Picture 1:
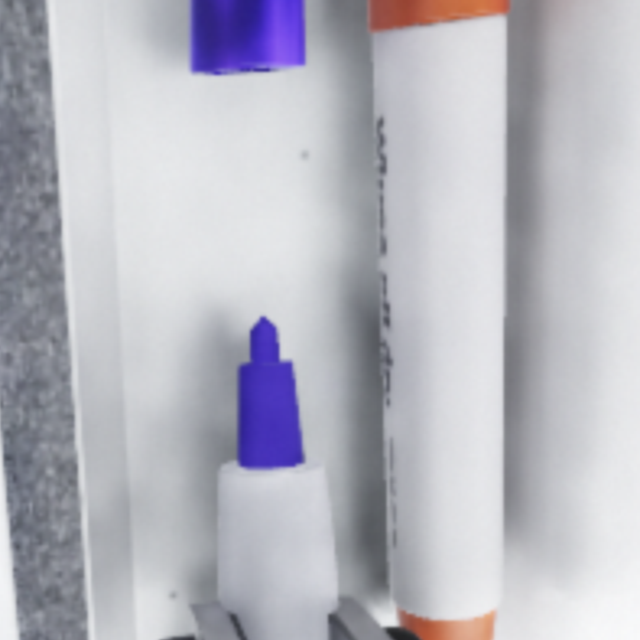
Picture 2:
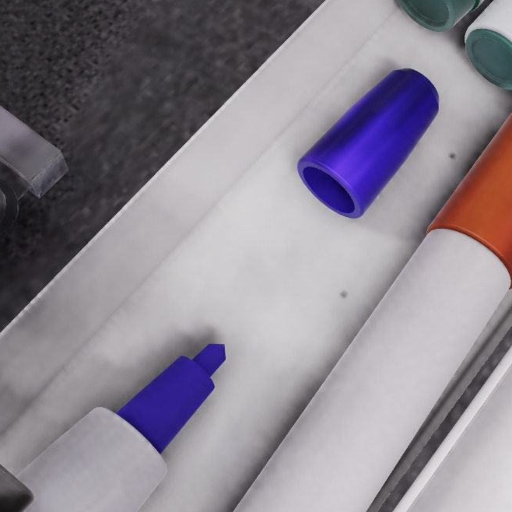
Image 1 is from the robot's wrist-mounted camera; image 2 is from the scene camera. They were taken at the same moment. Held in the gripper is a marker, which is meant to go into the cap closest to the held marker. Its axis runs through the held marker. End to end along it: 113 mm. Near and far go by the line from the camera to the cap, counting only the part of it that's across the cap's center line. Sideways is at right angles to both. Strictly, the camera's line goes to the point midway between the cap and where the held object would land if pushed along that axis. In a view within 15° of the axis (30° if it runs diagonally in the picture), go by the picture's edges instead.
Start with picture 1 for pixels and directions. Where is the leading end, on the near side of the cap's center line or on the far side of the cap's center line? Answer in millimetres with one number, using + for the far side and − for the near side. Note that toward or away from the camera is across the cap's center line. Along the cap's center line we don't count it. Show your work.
Picture 1: leading end at [263, 314], cap at [247, 71]
Picture 2: leading end at [224, 344], cap at [328, 190]
Let g be the gap along the axis, d the offset away from picture 1's camera, and s the offset to the right in picture 1
s ≈ 1.8 mm
In picture 1 it looks 33.3 mm out along the axis: 1.0 g + 0.04 d = 33.3
In picture 2 it looks 3.9 mm across the axis (right is positive): 0.63 d + 0.77 s = 3.9
Solving: g = 33.1 mm, d = 4.0 mm
So: 4.0
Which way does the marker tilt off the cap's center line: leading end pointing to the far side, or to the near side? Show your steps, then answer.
Leading end at [263, 314]
30 mm back along its center line: [274, 516]
If it were straight, that would be at [264, 508]
The difference has a component of 9.9 px to the near side
At about 2.27 px/mm, that's 9.9 / 2.27 = 4.4 mm
Its back end leans asin(4.4 / 30) = 8° that way, so its leading end points to the far side
So: far side
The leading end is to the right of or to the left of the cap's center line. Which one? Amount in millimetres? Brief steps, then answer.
Leading end at [263, 314], cap at [247, 71]
Gap along the axis ≈ 33.2 mm
Pushed straight in, it lands at [260, 71]
Its miss has a component of 13.5 px right
Scale that way ≈ 7.52 px/mm
Offset = 13.5 / 7.52 = 1.8 mm
So: 1.8 mm right
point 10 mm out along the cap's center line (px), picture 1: [248, 149]
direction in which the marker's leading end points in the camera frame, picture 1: [-0.08, -0.98, -0.16]
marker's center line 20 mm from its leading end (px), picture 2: [141, 429]
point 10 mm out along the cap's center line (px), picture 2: [294, 229]
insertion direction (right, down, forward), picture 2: [0.58, -0.72, 0.37]
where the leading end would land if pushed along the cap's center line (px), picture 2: [342, 207]
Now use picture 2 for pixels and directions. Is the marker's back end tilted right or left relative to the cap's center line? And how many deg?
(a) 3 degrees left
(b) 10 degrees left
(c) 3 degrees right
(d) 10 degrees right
a
